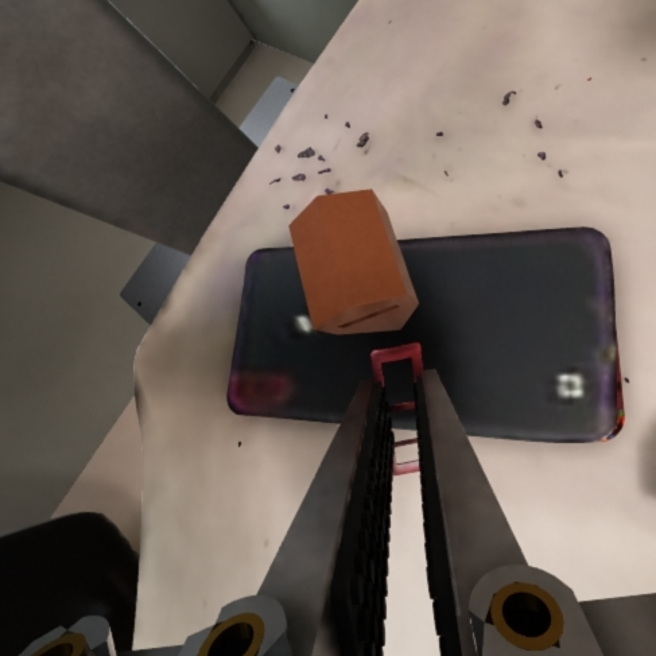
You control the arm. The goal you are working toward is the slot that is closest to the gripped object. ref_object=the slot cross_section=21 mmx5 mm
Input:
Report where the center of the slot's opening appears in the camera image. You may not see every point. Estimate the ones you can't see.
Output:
(368, 316)
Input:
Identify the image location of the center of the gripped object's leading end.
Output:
(394, 346)
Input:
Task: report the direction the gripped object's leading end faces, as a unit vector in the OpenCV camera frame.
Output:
[-0.18, -0.98, 0.09]
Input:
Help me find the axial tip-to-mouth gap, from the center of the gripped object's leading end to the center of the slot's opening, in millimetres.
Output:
11 mm
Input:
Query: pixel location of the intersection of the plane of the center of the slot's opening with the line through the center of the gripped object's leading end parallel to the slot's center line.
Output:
(384, 313)
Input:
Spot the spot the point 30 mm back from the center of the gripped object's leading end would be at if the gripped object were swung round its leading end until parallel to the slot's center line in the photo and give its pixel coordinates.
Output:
(425, 444)
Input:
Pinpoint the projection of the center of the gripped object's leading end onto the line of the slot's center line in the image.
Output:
(378, 350)
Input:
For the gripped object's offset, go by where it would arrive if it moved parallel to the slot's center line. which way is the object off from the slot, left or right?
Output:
right
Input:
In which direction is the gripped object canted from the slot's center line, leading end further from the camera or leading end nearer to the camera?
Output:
nearer
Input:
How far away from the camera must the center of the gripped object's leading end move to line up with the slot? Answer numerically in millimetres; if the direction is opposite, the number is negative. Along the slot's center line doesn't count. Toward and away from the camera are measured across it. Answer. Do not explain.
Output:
-3
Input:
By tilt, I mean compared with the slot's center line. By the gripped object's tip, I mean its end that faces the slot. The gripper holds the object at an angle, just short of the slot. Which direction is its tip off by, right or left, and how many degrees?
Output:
Right, 6.3 degrees
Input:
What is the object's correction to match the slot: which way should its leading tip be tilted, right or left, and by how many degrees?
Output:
Left, 6.3 degrees
